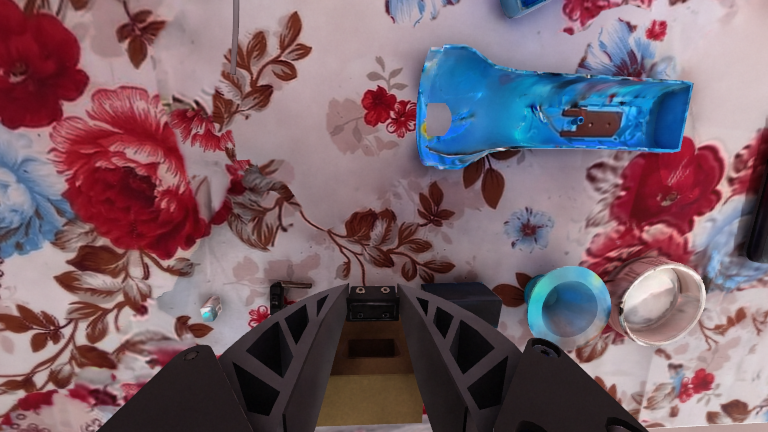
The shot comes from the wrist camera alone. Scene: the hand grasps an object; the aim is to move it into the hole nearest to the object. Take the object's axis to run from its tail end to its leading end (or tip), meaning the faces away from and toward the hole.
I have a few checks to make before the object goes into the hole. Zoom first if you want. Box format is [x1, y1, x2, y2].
[300, 250, 430, 380]
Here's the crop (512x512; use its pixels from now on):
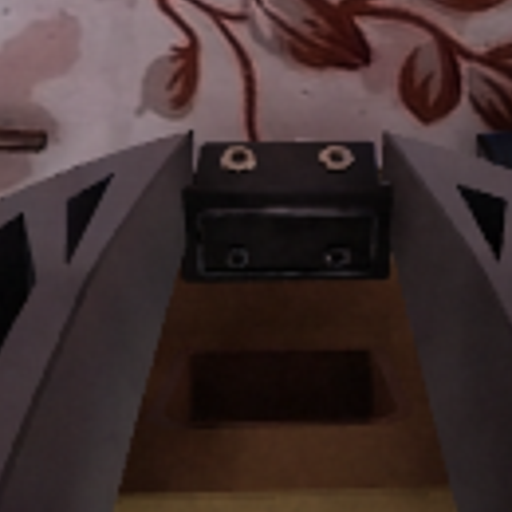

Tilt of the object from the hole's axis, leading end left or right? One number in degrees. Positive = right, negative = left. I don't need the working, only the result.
0

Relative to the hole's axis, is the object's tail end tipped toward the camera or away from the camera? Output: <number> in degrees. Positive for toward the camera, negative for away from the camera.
16

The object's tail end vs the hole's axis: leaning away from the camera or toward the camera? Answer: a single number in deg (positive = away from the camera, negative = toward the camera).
-16

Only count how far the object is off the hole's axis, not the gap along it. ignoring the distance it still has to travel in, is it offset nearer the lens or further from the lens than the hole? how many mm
further from the lens, 11.3 mm

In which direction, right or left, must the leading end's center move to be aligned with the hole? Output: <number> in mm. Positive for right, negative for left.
-0.6

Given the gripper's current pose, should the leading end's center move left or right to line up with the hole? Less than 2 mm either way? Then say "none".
none

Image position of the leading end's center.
(286, 251)

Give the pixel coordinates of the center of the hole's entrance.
(281, 384)

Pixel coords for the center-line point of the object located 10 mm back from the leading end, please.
(287, 194)

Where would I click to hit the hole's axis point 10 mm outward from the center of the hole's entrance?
(281, 309)

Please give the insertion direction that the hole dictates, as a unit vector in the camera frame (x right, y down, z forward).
[-0.01, 0.98, 0.18]

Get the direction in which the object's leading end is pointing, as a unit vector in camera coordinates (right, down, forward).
[-0.03, 0.89, 0.45]

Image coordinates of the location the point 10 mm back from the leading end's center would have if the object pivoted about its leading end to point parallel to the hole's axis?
(287, 180)

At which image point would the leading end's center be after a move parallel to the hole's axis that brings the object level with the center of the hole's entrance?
(286, 321)
